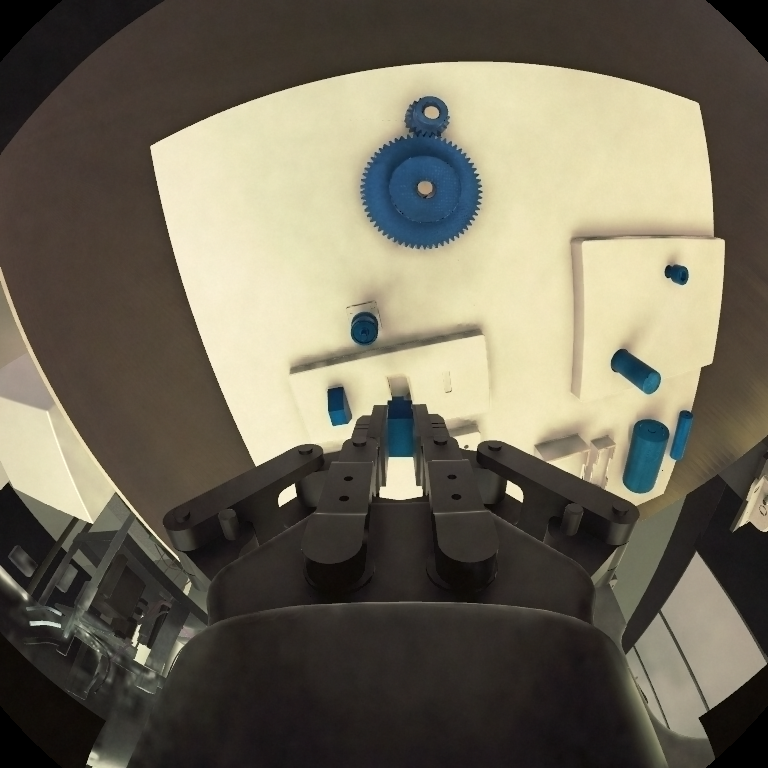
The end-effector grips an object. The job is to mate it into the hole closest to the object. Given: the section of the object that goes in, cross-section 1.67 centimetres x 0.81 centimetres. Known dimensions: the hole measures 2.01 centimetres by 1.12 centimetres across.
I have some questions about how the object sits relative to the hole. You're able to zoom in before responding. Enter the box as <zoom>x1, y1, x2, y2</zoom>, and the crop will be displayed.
<zoom>330, 340, 460, 470</zoom>
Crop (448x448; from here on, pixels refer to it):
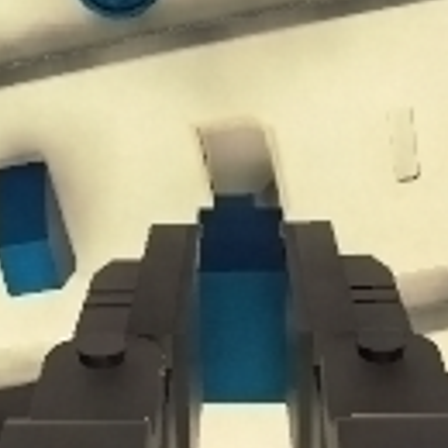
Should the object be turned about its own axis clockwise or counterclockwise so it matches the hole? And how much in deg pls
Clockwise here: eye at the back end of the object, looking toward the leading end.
counterclockwise, 10°
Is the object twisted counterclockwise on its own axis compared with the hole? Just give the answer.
no
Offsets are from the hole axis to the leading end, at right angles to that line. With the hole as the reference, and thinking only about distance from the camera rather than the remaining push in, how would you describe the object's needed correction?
Further from the camera
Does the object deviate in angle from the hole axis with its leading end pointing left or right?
right
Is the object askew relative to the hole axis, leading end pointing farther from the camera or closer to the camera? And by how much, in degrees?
farther, 2°
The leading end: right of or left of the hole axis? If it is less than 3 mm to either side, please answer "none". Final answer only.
none
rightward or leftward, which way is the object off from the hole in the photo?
leftward
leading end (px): x=241, y=243
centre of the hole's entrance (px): x=241, y=175
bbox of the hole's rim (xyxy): [199, 121, 280, 228]
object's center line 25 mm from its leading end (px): x=243, y=337
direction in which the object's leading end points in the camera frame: [0.03, -0.42, 0.91]
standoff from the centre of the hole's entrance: 27.2 mm
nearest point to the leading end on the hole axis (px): x=257, y=257
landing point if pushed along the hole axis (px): x=227, y=162
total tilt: 4°
